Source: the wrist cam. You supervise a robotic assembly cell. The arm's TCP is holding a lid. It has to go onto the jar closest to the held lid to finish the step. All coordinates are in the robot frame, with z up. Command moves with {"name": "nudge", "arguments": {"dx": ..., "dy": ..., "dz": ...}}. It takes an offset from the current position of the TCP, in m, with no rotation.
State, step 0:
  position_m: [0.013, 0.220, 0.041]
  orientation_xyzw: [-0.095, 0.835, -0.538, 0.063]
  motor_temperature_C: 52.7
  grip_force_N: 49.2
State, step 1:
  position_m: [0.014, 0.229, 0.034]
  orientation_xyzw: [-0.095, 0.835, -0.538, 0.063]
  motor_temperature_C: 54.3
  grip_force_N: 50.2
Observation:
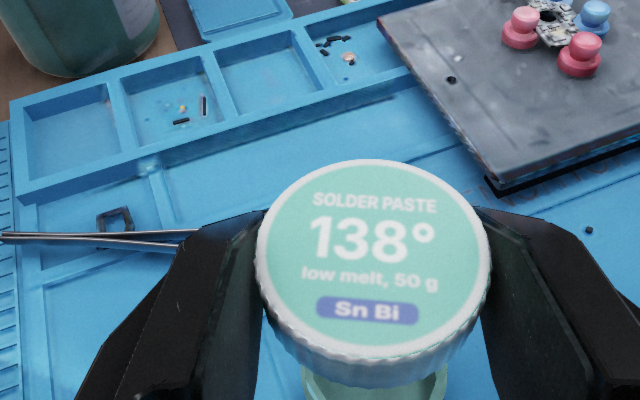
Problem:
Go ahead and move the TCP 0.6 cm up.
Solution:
{"name": "nudge", "arguments": {"dx": 0.000, "dy": 0.000, "dz": 0.006}}
